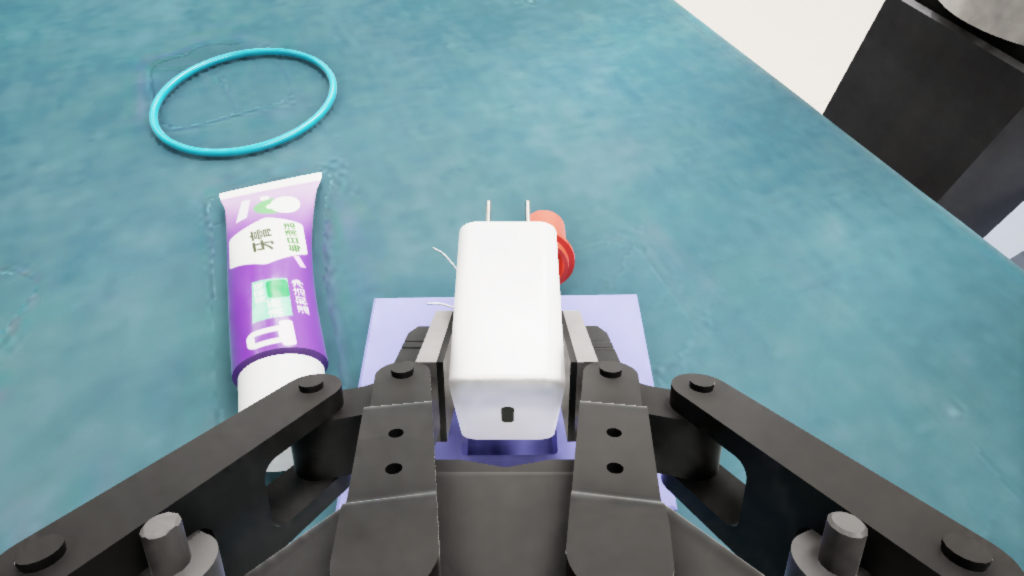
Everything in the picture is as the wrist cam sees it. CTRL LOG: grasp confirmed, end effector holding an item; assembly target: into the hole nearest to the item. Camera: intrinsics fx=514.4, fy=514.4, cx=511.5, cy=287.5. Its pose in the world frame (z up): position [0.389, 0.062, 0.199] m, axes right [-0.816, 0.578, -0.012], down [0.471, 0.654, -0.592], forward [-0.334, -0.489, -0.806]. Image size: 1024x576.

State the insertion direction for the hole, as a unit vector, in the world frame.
[0.00, 0.00, -1.00]

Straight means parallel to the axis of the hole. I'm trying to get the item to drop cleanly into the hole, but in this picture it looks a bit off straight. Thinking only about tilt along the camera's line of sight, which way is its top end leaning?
Toward the camera

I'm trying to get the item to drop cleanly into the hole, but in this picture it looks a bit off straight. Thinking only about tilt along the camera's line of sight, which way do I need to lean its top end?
Away from the camera

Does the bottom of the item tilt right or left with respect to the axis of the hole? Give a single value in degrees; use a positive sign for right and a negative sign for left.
-1

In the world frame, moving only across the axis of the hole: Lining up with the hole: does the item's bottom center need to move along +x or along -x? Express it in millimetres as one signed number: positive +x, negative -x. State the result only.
1.4

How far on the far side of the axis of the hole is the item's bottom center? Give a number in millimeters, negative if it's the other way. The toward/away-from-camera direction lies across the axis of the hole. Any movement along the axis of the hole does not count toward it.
2.7

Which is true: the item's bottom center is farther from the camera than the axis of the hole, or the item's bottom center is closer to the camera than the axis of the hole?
farther

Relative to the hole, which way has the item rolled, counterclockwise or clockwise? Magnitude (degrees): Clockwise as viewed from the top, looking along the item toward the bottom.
1° clockwise

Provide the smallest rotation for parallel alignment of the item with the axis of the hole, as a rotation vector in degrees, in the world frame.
[3, -1, 0]

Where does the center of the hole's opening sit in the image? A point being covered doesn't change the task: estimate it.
(508, 381)

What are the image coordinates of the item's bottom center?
(508, 368)

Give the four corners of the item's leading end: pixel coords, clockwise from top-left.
(474, 306), (543, 306), (548, 440), (467, 440)

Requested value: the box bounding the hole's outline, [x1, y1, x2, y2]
[461, 318, 557, 455]

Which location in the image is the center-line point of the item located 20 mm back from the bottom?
(508, 342)

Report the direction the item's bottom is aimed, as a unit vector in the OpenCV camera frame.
[0.00, 0.55, 0.84]

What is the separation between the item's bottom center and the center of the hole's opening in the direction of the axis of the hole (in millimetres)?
4.5

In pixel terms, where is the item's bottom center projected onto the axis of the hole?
(508, 375)

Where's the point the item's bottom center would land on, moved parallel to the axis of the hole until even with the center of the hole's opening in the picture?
(508, 374)

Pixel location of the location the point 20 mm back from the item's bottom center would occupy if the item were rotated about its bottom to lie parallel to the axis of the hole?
(507, 338)
